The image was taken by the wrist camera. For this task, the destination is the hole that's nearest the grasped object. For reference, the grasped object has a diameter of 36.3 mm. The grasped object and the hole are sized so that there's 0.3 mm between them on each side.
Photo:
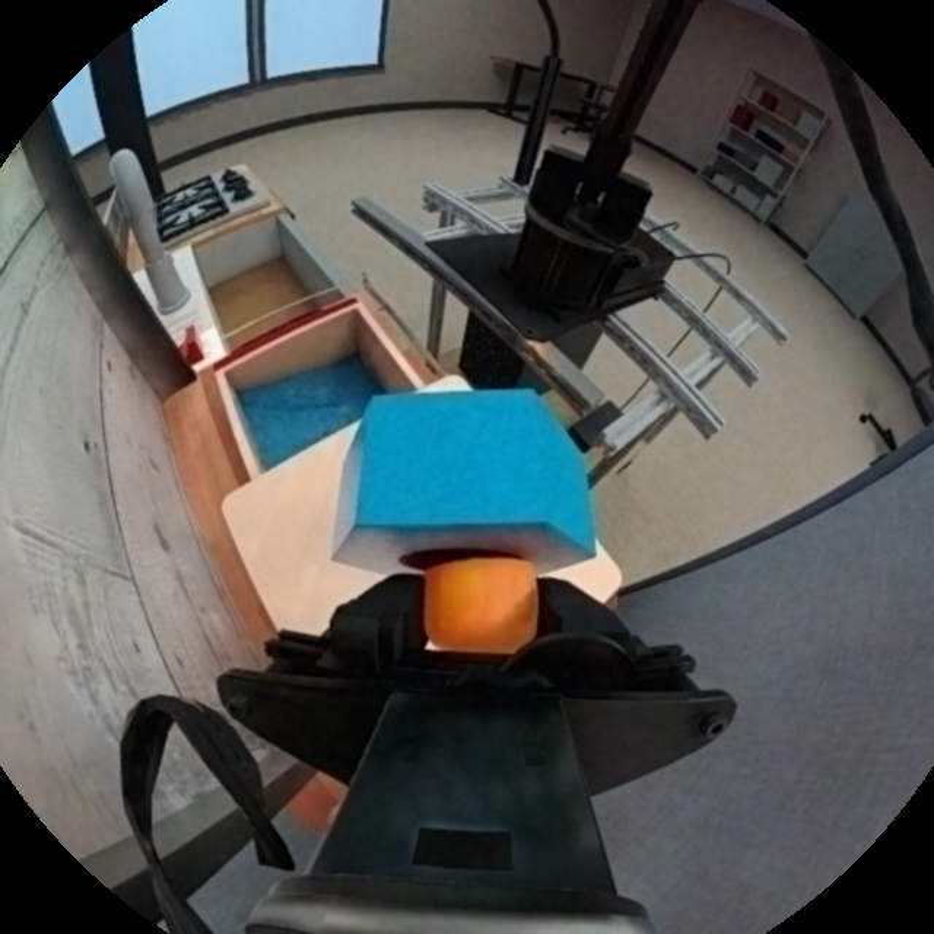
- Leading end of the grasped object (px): [478, 566]
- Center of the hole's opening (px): [460, 563]
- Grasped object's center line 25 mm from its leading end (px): [483, 643]
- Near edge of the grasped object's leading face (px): [479, 554]
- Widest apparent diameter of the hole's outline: 112 px
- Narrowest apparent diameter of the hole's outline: 24 px
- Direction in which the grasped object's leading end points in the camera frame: [-0.06, -0.89, 0.44]
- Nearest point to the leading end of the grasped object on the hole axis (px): [460, 567]
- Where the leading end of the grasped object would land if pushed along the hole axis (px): [478, 561]
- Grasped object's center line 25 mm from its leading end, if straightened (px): [479, 643]
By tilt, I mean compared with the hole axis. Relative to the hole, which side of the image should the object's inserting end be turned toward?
Right
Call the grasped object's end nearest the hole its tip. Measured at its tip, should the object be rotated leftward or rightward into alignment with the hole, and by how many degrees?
Rightward, 3°
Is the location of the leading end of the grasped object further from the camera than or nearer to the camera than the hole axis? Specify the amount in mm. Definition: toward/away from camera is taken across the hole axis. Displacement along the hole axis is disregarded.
Can't tell exactly from this view: somewhere between 7.0 mm nearer and 3.0 mm further. A closer look or another angle would help.
